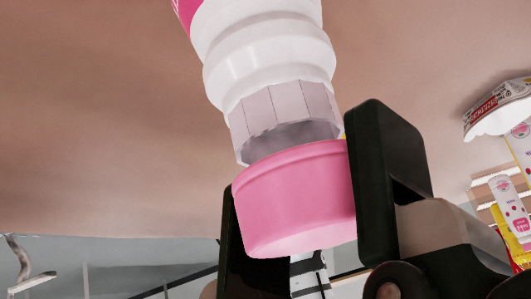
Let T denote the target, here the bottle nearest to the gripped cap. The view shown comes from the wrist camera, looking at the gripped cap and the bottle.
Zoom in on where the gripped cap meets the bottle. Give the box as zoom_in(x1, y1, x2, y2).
zoom_in(200, 60, 430, 290)
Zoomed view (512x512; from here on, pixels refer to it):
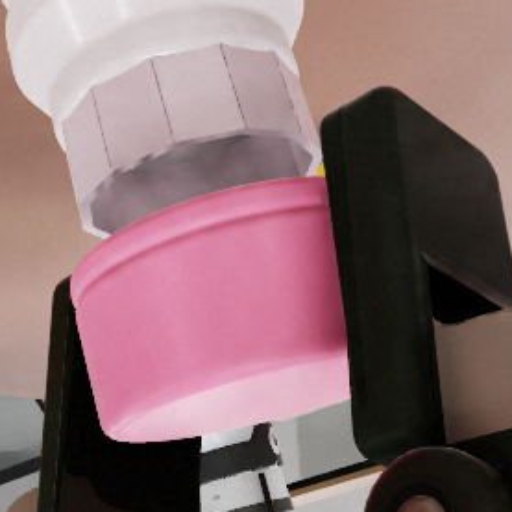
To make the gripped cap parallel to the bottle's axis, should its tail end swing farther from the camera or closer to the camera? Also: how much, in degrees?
1° closer
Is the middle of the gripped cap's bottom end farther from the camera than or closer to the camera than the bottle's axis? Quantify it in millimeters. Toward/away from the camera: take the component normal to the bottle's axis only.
8.3 mm closer
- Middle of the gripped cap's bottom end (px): (228, 246)
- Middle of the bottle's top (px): (201, 192)
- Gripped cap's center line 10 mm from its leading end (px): (250, 324)
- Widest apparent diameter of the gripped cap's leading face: 331 px
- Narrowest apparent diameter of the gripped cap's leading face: 103 px
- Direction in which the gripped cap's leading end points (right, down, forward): [-0.22, -0.90, 0.38]
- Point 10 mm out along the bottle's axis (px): (220, 260)
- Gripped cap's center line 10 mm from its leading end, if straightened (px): (250, 324)
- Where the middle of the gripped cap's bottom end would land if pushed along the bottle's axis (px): (205, 165)
